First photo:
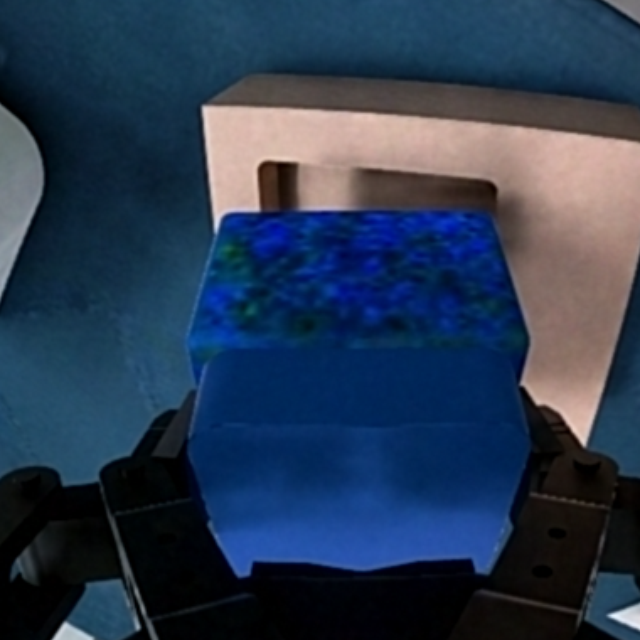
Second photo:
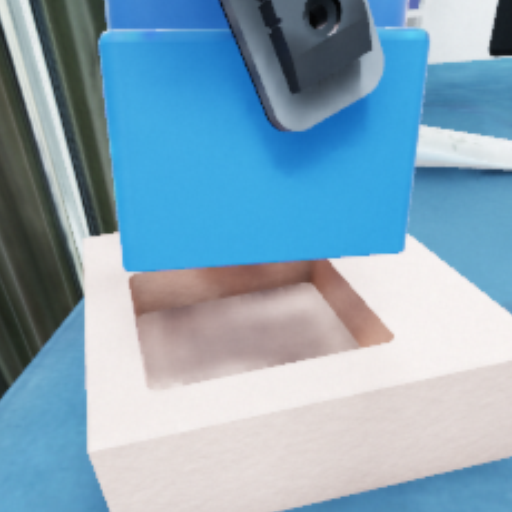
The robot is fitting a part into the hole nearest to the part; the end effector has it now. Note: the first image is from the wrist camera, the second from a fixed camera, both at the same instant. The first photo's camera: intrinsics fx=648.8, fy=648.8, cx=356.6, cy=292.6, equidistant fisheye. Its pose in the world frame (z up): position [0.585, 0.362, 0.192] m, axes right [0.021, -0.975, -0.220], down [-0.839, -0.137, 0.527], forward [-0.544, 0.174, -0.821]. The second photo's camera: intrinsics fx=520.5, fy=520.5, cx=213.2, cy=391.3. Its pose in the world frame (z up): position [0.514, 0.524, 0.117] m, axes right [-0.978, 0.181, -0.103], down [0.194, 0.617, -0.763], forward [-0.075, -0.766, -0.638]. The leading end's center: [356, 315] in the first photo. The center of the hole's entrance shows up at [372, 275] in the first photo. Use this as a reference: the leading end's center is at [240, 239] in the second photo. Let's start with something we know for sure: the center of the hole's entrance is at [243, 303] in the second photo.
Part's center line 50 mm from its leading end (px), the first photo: [358, 475]

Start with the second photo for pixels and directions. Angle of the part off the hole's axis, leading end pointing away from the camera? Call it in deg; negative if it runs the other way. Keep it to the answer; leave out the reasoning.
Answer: -14

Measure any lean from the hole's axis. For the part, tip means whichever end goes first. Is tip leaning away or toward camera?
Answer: toward

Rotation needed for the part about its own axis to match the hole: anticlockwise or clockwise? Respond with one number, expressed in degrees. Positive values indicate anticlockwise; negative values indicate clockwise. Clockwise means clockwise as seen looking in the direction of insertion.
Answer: 1
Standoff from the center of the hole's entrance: 20 mm
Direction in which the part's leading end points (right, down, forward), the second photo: [0.03, 0.90, 0.43]
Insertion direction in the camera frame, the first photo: [0.22, -0.53, 0.82]

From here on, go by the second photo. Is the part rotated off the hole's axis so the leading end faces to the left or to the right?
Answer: Left

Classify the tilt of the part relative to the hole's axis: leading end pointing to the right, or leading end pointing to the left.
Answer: Left
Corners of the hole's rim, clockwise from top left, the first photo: [256, 159], [499, 181], [474, 379], [271, 350]
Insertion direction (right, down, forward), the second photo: [0.10, 0.76, 0.64]
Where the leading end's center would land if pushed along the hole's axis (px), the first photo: [372, 276]
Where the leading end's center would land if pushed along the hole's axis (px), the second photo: [245, 303]

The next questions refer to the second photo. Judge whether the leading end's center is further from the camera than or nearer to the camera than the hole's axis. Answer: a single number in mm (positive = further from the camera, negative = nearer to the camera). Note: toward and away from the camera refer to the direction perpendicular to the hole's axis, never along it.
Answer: 0
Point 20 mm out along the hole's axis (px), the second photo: [239, 239]
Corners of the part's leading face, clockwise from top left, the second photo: [119, 229], [312, 217], [410, 253], [123, 274]
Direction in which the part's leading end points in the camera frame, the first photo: [-0.01, -0.63, 0.77]
